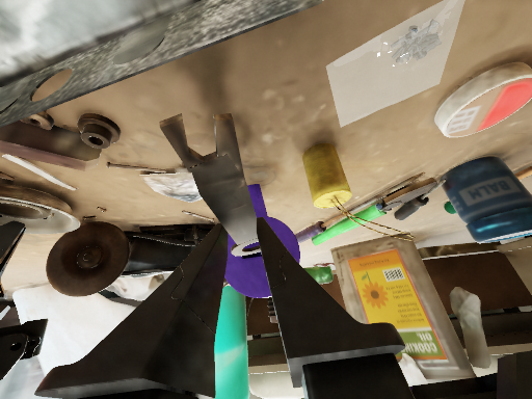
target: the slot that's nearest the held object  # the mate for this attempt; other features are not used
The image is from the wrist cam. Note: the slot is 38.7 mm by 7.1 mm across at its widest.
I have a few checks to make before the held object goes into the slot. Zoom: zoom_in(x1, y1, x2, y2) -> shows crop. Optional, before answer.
zoom_in(200, 180, 320, 300)
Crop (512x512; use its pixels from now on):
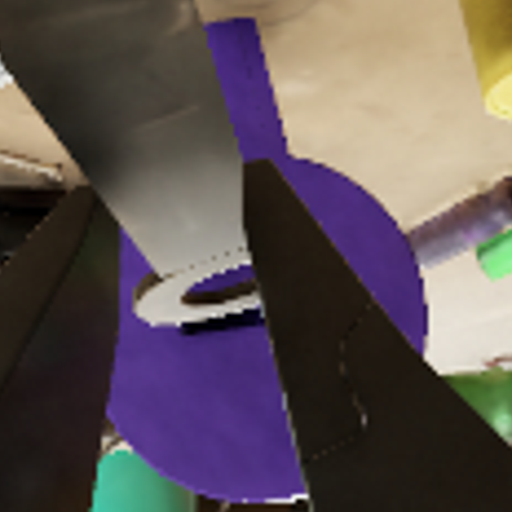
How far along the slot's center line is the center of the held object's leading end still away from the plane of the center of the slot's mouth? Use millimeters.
Unclear from nearly end-on: probably 24 to 47 mm. A look from the side would help.
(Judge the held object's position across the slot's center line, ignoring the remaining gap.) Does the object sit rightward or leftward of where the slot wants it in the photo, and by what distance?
Rightward, 1.7 mm
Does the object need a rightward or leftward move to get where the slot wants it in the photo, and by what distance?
Leftward, 1.7 mm
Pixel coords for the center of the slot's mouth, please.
(255, 311)
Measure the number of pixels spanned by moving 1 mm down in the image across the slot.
4.1
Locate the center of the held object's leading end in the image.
(245, 301)
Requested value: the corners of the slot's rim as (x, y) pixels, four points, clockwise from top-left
(177, 307), (330, 286), (334, 315), (179, 336)
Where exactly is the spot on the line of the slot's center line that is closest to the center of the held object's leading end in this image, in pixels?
(237, 281)
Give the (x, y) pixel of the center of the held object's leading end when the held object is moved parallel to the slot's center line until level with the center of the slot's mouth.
(261, 328)
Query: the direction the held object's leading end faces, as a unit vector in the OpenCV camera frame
[0.07, 0.47, 0.88]
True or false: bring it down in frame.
False
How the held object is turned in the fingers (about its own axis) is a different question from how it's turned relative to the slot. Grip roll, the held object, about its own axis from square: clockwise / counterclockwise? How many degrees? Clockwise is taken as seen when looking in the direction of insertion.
counterclockwise, 11 degrees
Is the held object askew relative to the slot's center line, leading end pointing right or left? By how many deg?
left, 1 degree
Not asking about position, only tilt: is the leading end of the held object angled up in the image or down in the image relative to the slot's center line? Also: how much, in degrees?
down, 1 degree
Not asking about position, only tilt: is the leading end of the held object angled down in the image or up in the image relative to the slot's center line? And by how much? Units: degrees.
down, 1 degree
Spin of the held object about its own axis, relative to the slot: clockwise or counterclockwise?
counterclockwise
